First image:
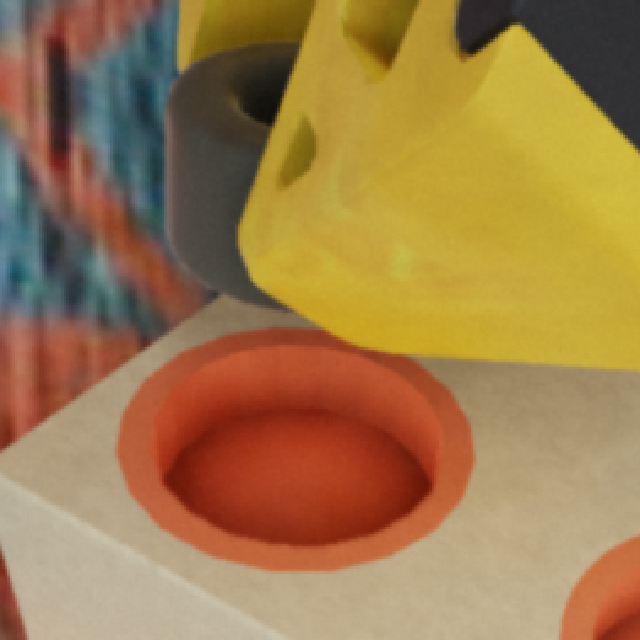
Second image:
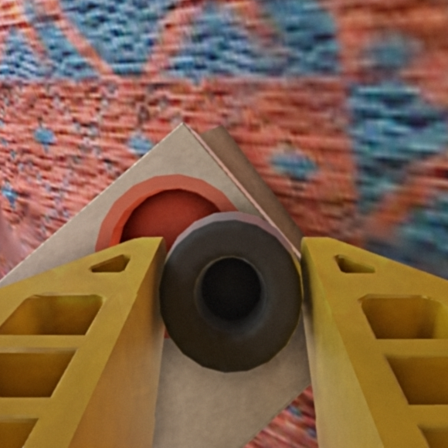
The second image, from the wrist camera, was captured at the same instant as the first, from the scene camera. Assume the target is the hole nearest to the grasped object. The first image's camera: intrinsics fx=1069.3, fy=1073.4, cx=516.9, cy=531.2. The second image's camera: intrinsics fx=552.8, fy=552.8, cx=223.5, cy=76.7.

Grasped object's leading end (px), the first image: (310, 240)
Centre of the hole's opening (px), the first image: (301, 436)
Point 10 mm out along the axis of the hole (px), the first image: (302, 352)
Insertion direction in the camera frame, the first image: [-0.16, 0.66, 0.73]
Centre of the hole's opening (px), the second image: (172, 253)
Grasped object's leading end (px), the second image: (231, 283)
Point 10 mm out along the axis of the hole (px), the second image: (163, 259)
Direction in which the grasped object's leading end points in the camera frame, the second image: [0.03, 0.22, 0.97]
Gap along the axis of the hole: 12.3 mm
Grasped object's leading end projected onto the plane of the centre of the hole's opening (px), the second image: (235, 273)
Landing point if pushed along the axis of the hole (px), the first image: (308, 344)

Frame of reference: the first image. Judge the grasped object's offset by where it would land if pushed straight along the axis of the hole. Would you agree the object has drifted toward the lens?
No

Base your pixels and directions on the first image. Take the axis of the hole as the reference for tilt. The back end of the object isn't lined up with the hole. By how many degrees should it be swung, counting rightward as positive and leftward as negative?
+2°

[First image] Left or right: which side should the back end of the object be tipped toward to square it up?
Right

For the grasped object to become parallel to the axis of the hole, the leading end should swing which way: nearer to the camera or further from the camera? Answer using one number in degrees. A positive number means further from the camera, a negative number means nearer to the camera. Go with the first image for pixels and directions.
2

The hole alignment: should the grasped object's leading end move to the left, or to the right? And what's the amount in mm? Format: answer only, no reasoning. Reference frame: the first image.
0.5 mm left

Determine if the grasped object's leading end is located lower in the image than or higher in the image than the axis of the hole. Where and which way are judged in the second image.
Lower
